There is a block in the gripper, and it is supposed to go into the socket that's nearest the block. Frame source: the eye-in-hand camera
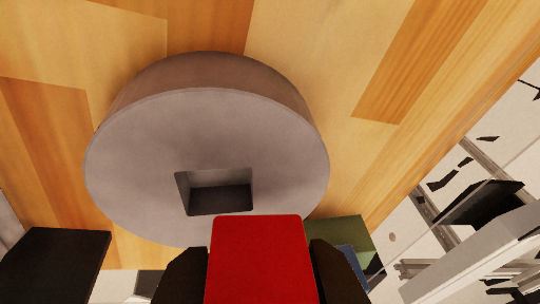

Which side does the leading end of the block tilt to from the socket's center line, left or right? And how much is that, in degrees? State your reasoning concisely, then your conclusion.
Leading end at (256, 236)
20 mm back along its center line: (258, 294)
If it were straight, that would be at (262, 294)
The difference has a component of 4.1 px left
At about 3.19 px/mm, that's 4.1 / 3.19 = 1.3 mm
Its rear end leans asin(1.3 / 20) = 4° that way, so its leading end points right
Final answer: Right, 4°
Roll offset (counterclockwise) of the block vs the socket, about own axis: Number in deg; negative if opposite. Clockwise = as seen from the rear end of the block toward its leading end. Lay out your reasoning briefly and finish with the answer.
Across its leading end, its midline runs from (216, 237) to (295, 235)
Matched to the socket, that would run from (216, 238) to (295, 235)
So it's rolled about 2° clockwise
Final answer: -2
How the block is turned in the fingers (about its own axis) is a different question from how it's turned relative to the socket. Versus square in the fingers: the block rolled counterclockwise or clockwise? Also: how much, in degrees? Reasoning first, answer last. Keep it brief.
Across its leading end, its midline runs from (216, 237) to (295, 235)
Square in the fingers, that would run from (216, 238) to (295, 235)
So it's rolled about 2° clockwise
Final answer: Clockwise, 2°
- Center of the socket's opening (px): (217, 193)
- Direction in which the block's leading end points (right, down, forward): [-0.07, -0.65, 0.76]
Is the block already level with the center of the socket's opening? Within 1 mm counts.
No
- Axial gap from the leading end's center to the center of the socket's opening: 22.9 mm
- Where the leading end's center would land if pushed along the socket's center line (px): (251, 189)
